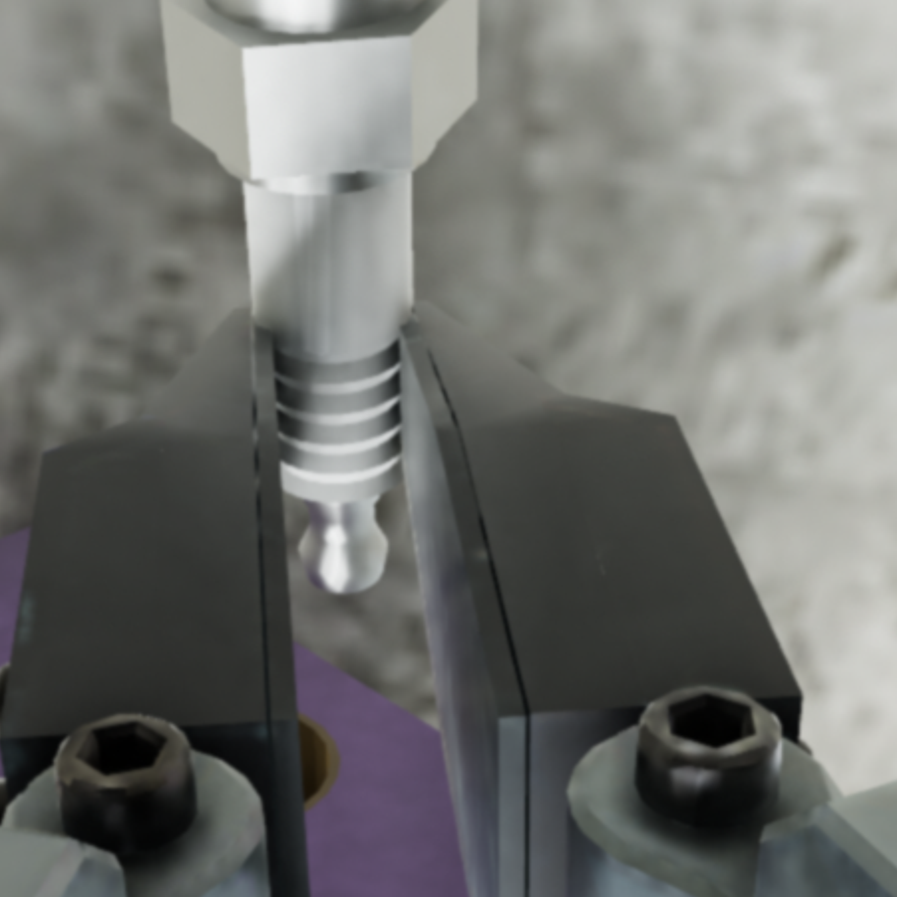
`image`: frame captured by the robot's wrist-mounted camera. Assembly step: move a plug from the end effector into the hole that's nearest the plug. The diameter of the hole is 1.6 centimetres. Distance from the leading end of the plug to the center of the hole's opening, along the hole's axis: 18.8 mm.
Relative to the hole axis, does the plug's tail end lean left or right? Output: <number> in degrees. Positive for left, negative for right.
+1
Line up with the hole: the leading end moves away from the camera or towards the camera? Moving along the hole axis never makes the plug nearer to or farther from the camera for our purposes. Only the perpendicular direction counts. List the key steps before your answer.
Leading end at [344, 568], hole at [228, 764]
Gap along the axis ≈ 18.8 mm
Pushed straight in, it lands at [350, 777]
Its miss has a component of 19.7 px towards the camera
Scale that way ≈ 7.63 px/mm
Offset = 19.7 / 7.63 = 2.6 mm
=> away
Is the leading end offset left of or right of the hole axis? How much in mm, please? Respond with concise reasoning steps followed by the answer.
Leading end at [344, 568], hole at [228, 764]
Gap along the axis ≈ 18.8 mm
Pushed straight in, it lands at [350, 777]
Its miss has a component of 121.5 px right
Scale that way ≈ 12.79 px/mm
Offset = 121.5 / 12.79 = 9.5 mm
=> right, 9.5 mm
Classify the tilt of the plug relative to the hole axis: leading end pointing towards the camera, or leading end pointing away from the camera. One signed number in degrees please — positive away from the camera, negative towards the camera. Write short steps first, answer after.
If it were straight, the plug would be seen about 59° from end-on
It's seen about 50° from end-on
Its tail end leans 59 - 50 = 9° towards the camera, so its leading end points away from the camera
=> +9
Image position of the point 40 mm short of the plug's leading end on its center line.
[321, 47]
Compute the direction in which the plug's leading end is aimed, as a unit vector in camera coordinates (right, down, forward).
[0.07, 0.76, 0.65]
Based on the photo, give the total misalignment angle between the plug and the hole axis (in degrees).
9°
